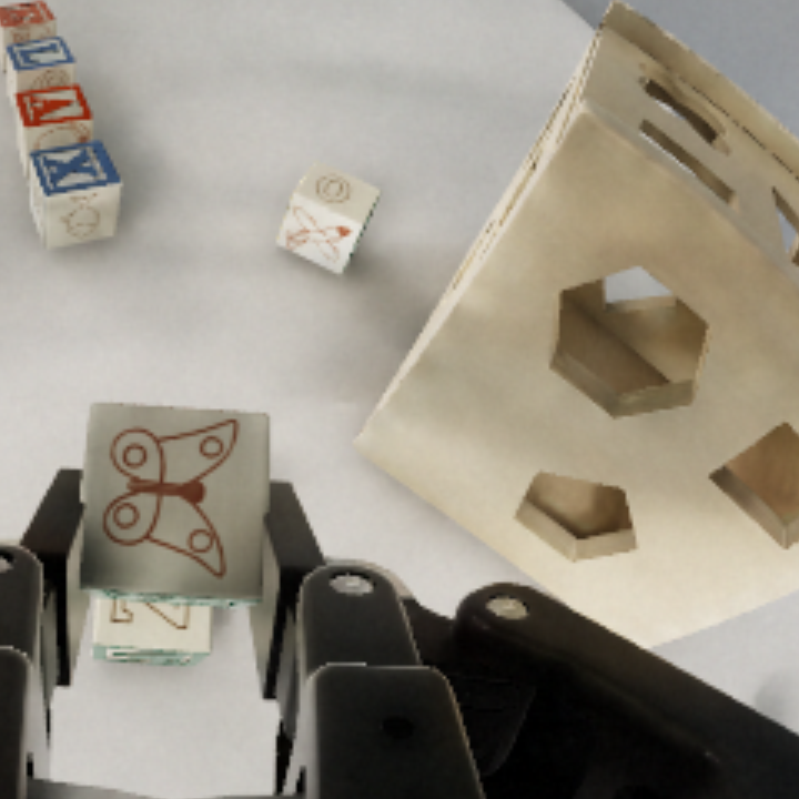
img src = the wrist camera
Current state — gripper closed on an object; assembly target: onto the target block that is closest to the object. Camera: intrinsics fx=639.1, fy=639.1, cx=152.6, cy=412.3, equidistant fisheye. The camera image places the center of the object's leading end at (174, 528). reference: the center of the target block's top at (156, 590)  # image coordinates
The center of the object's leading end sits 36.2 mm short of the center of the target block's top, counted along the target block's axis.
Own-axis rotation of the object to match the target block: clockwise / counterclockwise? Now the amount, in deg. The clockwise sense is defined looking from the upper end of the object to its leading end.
0°

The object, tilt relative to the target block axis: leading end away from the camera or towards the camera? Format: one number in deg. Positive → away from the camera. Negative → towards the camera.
11

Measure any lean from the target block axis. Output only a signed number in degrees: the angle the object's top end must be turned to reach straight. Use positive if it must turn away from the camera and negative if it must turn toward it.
11

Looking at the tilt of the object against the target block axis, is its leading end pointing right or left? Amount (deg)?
Right, 2°

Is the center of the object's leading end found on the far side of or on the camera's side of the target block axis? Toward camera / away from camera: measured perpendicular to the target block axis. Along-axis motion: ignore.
Far side

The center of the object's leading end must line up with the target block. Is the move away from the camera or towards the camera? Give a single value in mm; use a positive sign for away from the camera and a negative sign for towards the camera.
-3.9

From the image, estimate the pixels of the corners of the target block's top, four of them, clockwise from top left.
(102, 527), (216, 537), (212, 654), (91, 645)

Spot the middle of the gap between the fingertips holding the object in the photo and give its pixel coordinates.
(172, 527)

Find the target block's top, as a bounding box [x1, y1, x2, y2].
[91, 527, 216, 654]

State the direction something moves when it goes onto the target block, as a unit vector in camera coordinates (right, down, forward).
[-0.08, 0.49, 0.87]

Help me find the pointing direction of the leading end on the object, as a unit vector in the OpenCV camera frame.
[0.02, 0.34, 0.94]

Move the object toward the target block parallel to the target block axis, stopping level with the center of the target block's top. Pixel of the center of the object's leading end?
(157, 574)
